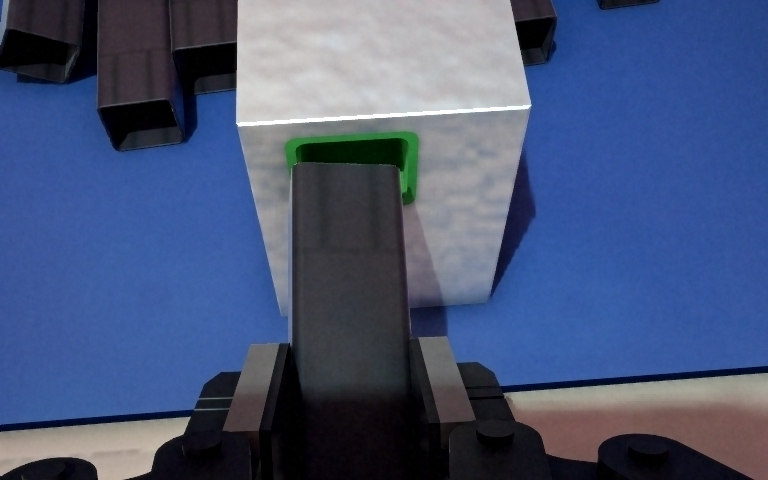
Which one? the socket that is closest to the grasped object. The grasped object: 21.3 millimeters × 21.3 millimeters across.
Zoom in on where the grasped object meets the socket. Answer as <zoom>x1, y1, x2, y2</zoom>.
<zoom>120, 20, 570, 470</zoom>
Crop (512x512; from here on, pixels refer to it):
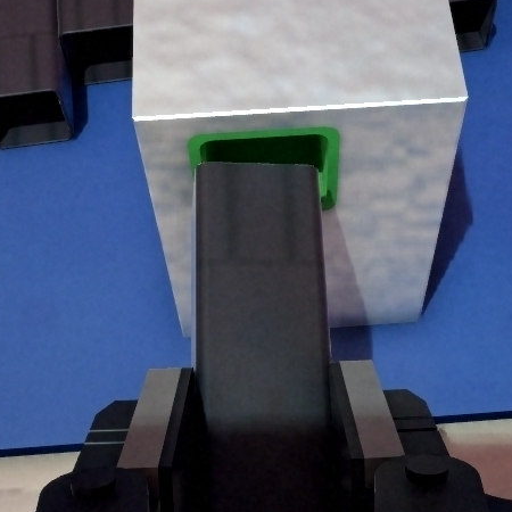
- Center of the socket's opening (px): (265, 175)
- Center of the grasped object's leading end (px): (252, 194)
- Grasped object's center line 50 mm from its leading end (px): (261, 470)
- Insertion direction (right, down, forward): [-0.07, -0.86, 0.51]
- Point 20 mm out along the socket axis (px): (272, 271)
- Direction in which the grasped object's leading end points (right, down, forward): [-0.05, -0.89, 0.46]
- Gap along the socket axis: 4 mm
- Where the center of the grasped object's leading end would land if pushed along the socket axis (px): (251, 176)
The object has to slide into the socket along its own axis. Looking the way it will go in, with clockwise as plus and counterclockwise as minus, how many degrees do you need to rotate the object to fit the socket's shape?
-8°
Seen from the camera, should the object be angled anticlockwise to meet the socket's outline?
Yes
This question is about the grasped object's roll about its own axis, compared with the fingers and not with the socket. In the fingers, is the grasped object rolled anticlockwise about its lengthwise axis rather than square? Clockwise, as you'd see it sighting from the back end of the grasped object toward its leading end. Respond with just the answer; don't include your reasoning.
No
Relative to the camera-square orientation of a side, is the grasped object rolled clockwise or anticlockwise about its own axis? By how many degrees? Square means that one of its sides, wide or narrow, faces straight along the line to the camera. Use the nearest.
Clockwise, 6°
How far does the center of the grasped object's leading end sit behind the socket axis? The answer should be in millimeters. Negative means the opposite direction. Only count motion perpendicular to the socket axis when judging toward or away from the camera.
0
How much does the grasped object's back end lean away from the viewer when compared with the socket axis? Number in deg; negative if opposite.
+3
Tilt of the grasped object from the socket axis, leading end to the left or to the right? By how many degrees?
Right, 1°
